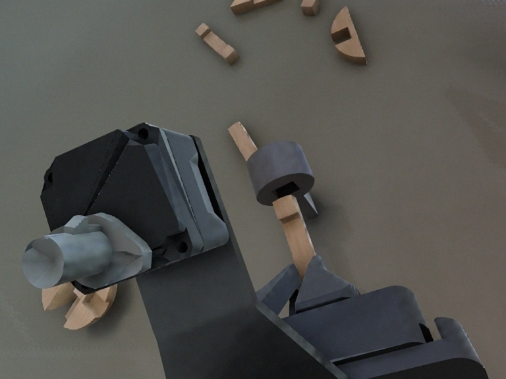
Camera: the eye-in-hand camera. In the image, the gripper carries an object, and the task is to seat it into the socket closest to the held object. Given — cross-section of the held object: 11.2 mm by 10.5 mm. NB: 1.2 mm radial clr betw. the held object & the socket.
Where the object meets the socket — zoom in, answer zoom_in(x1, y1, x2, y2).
zoom_in(210, 150, 340, 280)
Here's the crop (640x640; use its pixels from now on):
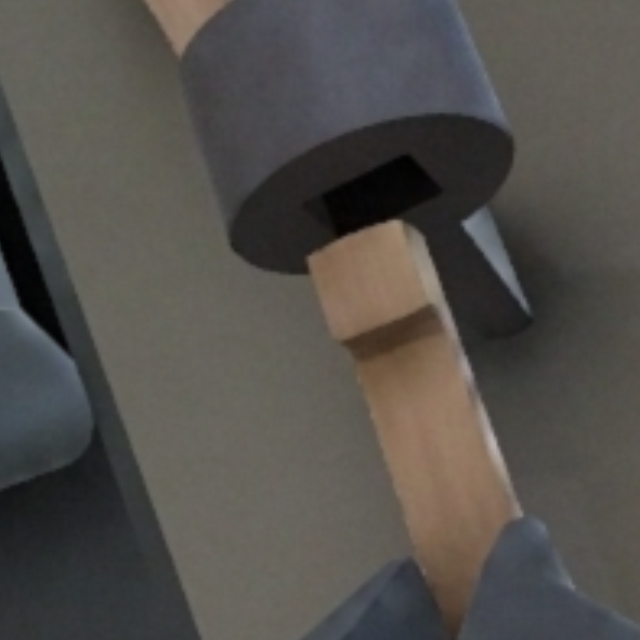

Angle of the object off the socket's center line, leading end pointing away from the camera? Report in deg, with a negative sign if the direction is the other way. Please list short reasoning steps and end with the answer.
If it were straight, the object would be seen about 64° from end-on
It's seen about 72° from end-on
Its tail end leans 72 - 64 = 8° further from the camera, so its leading end points nearer to the camera
So: -8

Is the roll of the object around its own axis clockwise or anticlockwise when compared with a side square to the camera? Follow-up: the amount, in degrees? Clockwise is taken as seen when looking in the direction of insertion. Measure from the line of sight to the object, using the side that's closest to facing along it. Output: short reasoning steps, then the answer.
Across its leading end, its midline runs from [316, 255] to [408, 217]
Square to the camera, that would run from [313, 253] to [409, 220]
So it's rolled about 12° anticlockwise
So: anticlockwise, 12 degrees

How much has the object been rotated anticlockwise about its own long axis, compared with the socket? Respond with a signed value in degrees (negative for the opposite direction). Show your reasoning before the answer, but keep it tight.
Across its leading end, its midline runs from [316, 255] to [408, 217]
Matched to the socket, that would run from [316, 256] to [407, 217]
So it's rolled about 1° clockwise
So: -1

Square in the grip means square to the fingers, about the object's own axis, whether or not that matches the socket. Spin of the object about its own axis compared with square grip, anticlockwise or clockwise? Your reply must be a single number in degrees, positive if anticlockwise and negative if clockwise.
0

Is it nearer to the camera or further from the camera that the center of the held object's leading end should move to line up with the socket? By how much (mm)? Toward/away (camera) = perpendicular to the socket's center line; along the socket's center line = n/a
further, 3.9 mm

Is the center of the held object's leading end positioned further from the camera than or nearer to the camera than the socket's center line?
nearer

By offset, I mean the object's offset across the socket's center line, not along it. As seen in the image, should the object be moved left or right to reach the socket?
Right

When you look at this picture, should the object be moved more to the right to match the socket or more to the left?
right
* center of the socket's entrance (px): [373, 198]
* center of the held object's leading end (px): [361, 236]
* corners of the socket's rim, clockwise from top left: [298, 204], [408, 152], [445, 192], [340, 242]
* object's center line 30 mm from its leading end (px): [450, 492]
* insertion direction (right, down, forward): [-0.27, -0.84, 0.48]
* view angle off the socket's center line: 63 degrees
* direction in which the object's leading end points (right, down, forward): [-0.28, -0.89, 0.36]
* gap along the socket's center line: 6.0 mm
